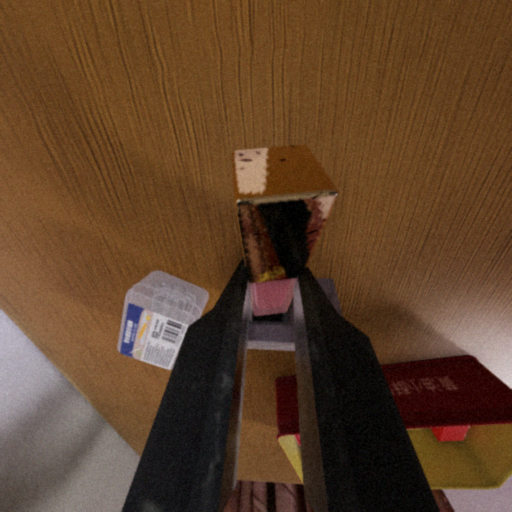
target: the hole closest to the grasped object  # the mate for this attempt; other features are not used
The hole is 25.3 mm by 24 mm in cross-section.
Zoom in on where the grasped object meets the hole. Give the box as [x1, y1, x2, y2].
[180, 190, 340, 350]
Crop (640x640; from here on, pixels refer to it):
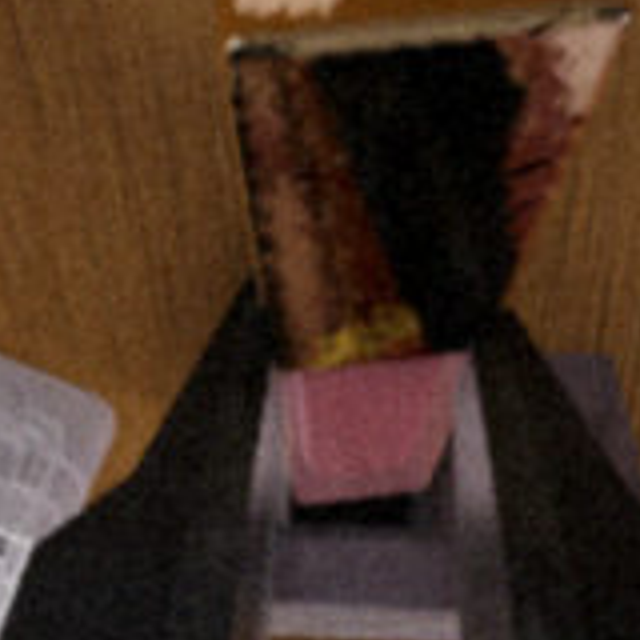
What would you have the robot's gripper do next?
Roll the grasped object 9° clockwise, as seen from its tail end. Then push it straight in.
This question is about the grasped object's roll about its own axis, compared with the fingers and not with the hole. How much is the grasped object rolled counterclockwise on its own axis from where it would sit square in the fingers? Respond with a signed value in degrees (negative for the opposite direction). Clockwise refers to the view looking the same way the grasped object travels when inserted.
10
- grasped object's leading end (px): (351, 430)
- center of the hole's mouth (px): (352, 445)
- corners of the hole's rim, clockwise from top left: (285, 374), (421, 377), (431, 528), (275, 522)
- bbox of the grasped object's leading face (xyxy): [282, 363, 427, 507]
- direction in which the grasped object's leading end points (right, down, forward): [0.03, 0.57, 0.82]
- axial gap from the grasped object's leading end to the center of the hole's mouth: 6.5 mm
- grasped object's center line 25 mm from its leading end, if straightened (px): (355, 356)
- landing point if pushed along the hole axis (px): (350, 445)
